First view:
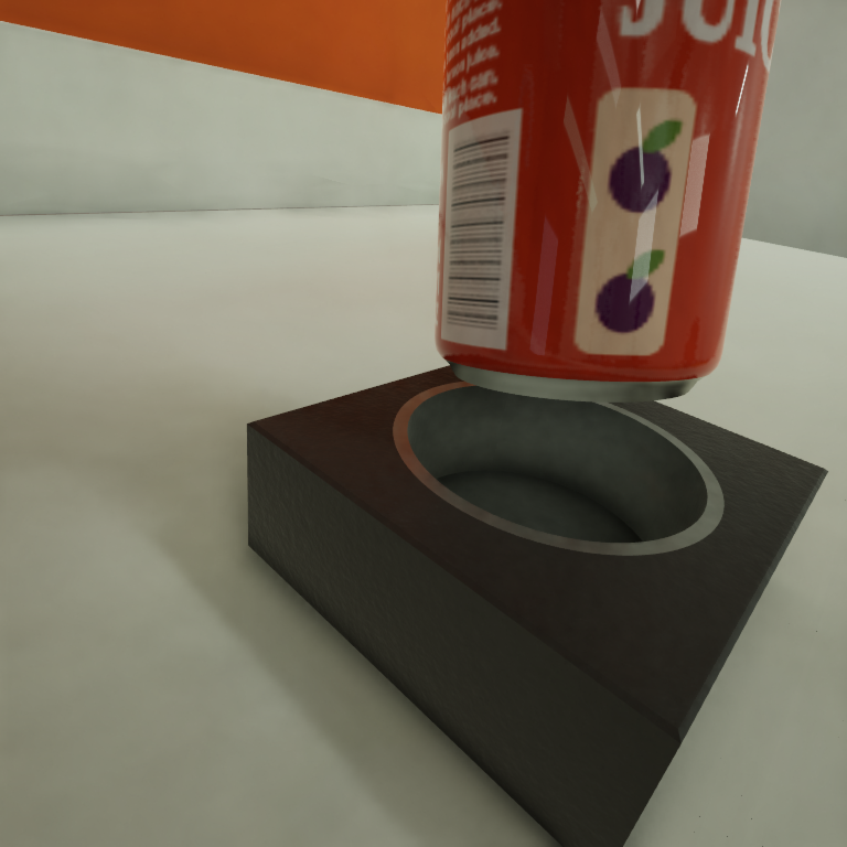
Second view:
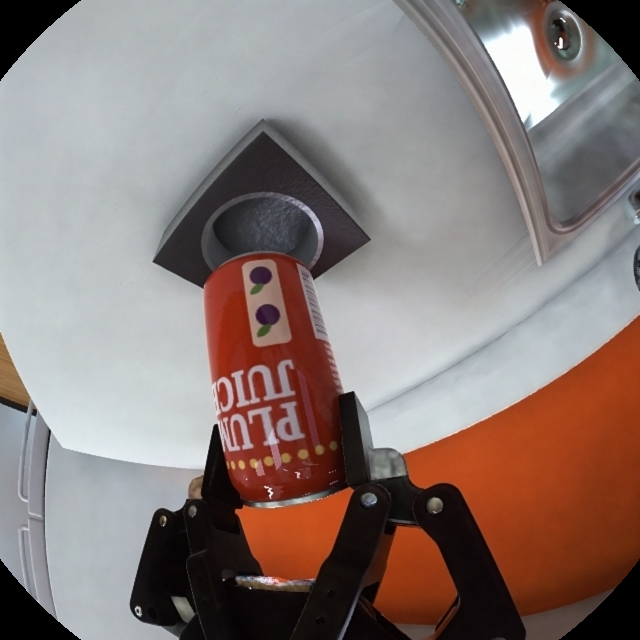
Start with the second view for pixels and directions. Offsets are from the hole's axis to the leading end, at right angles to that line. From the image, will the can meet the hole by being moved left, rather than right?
No

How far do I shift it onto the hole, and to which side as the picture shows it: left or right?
4 mm to the right

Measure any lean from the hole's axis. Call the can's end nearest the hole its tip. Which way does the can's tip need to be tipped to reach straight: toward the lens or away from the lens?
Away from the lens, by 13°.

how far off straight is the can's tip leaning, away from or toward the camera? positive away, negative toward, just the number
-13°

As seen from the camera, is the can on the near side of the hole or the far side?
far

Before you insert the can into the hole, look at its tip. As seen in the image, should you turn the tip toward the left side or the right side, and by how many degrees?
The right side, 6 degrees
